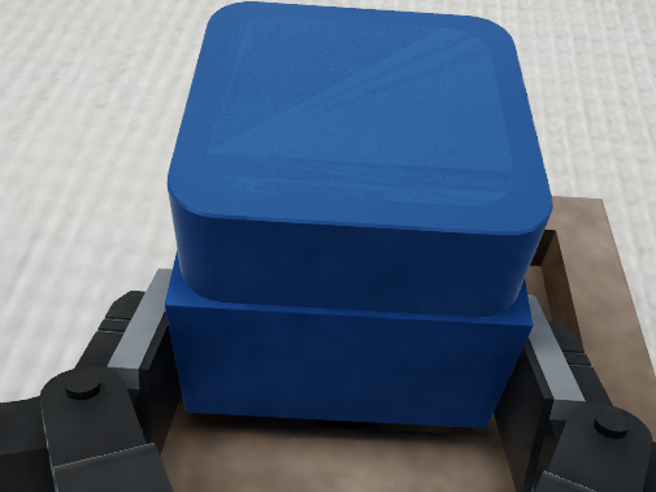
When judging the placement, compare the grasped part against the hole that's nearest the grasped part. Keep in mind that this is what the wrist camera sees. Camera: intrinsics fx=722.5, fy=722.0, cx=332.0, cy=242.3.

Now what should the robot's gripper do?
Move the grasped part 26.7 mm right and 8.1 mm away from the camera. Then guide it straight in.

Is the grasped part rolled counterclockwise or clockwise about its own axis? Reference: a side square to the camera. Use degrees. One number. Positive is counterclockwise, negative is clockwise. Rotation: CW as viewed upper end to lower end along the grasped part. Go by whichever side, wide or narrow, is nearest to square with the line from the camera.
4
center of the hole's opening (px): (450, 316)
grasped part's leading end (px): (340, 299)
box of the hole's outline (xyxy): [315, 215, 605, 443]
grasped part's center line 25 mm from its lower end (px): (348, 227)
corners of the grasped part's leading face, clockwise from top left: (224, 197), (461, 211), (487, 428), (185, 412)
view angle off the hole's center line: 38°
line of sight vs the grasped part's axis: 37°
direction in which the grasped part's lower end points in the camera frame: [-0.06, 0.66, 0.75]
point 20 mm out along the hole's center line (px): (466, 264)
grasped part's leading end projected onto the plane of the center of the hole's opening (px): (338, 319)
